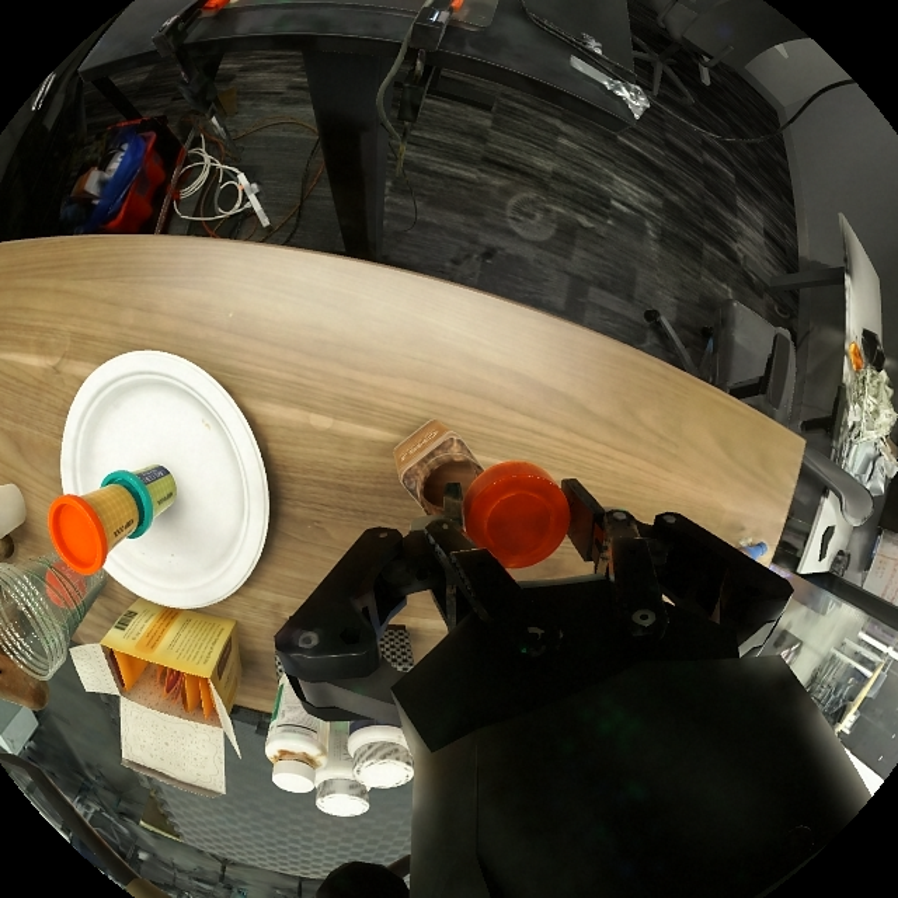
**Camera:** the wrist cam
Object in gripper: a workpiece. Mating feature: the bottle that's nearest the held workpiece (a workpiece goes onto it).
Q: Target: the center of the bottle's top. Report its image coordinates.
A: (455, 493)

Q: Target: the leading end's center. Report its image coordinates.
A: (512, 508)

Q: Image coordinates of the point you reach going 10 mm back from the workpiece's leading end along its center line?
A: (516, 518)

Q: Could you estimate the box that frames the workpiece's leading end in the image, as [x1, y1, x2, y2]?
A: [462, 460, 560, 551]

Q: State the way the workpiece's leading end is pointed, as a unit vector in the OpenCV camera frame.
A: [-0.02, -0.27, 0.96]

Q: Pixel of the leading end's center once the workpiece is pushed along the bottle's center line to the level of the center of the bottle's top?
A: (491, 488)

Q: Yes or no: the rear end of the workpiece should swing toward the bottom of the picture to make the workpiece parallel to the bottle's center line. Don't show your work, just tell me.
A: No

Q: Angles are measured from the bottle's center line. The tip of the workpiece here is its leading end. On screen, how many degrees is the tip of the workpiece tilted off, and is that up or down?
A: 5°, up

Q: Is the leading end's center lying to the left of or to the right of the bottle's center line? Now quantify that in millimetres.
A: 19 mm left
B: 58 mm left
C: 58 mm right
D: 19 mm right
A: D

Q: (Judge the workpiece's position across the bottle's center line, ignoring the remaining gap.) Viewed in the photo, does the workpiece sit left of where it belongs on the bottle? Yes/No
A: No

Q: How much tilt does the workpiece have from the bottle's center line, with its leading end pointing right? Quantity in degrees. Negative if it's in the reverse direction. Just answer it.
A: 10

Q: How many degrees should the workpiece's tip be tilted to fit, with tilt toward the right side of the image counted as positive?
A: -10°

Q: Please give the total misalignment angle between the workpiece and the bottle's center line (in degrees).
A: 11
